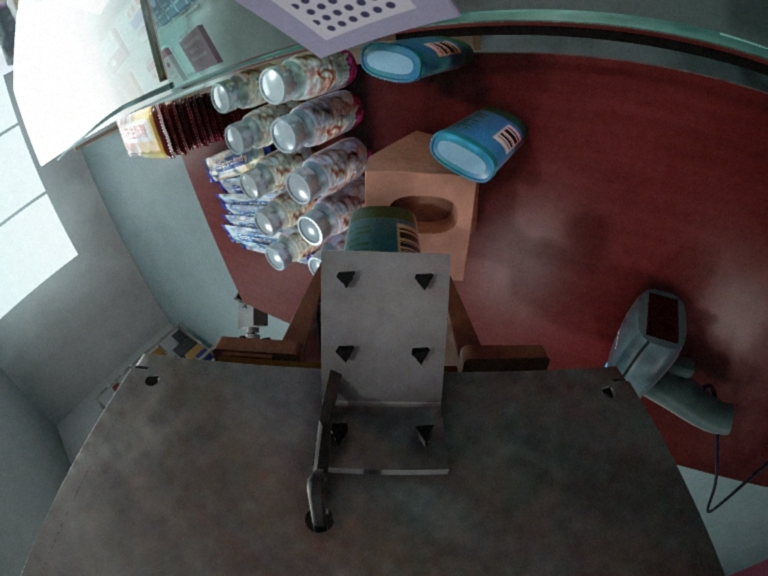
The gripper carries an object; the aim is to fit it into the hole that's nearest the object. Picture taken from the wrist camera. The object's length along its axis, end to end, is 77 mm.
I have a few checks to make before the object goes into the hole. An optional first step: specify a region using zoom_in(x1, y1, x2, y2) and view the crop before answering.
zoom_in(270, 60, 530, 320)
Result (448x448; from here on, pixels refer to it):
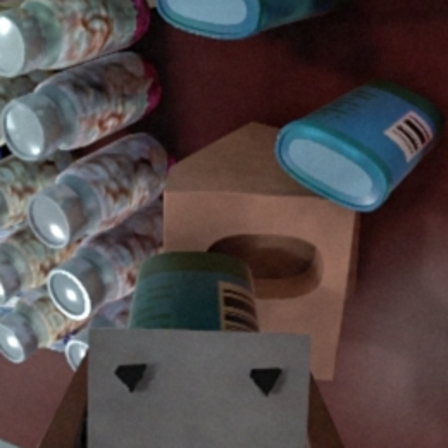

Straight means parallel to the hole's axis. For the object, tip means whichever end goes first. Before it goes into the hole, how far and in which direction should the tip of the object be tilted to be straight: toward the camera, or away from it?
5° away from the camera

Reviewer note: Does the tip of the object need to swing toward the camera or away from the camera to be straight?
The tip needs to swing 5° away from the camera.

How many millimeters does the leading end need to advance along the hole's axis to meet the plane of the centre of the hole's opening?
7.5 mm

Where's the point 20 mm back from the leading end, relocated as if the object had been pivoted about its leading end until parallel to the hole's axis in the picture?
[193, 302]

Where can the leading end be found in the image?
[194, 279]

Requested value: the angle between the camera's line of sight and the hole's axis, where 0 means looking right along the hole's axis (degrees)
21°

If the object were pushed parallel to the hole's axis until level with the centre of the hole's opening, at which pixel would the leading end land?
[195, 271]

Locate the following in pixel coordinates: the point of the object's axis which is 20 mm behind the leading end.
[194, 307]

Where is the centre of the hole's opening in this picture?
[264, 267]

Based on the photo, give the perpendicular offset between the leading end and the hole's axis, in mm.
24.4 mm
